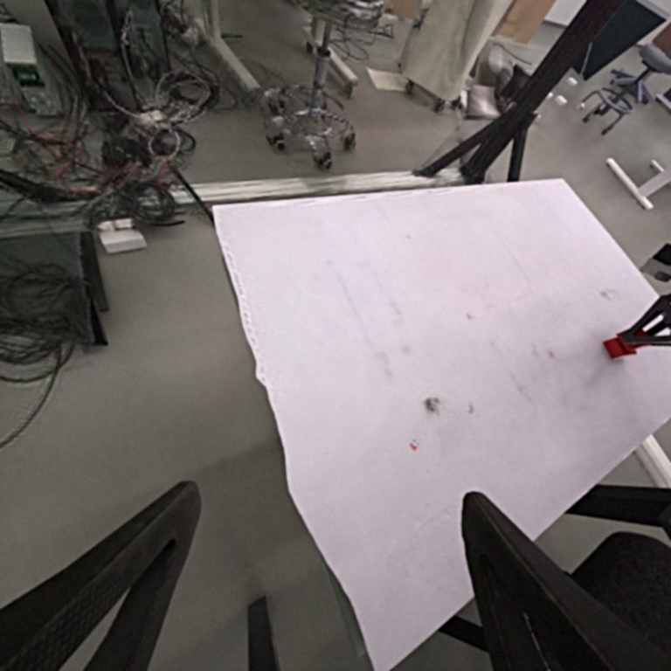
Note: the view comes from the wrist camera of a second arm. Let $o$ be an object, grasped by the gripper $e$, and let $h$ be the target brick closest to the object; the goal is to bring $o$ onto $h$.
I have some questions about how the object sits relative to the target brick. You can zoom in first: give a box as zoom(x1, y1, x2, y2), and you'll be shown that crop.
zoom(571, 300, 671, 400)
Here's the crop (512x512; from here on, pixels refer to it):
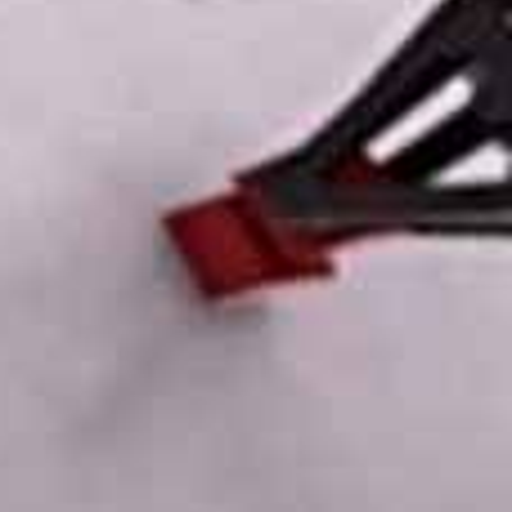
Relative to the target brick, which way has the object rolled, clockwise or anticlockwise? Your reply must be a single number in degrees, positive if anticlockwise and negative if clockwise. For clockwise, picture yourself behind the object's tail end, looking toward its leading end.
3
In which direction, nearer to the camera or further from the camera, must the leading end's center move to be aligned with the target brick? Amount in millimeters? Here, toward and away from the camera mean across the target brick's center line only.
Can't tell exactly from this view: somewhere between 2.0 mm further and 13.0 mm further. A closer look or another angle would help.
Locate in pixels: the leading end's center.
(287, 215)
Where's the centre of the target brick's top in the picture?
(288, 232)
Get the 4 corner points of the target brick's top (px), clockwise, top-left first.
(235, 193), (293, 188), (341, 272), (283, 278)
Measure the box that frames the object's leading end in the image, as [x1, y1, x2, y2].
[226, 168, 350, 265]
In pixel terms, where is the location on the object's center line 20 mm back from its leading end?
(363, 185)
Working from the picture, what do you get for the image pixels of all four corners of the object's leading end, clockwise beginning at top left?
(226, 176), (284, 168), (350, 255), (291, 265)
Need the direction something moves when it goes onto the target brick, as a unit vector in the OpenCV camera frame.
[-0.27, 0.39, 0.88]
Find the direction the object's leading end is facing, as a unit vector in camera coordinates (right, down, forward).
[-0.27, 0.47, 0.84]
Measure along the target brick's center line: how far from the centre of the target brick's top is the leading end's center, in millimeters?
4.6 mm
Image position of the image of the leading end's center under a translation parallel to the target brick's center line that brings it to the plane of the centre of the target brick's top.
(270, 221)
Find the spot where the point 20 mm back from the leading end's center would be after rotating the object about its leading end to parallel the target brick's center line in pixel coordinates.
(366, 190)
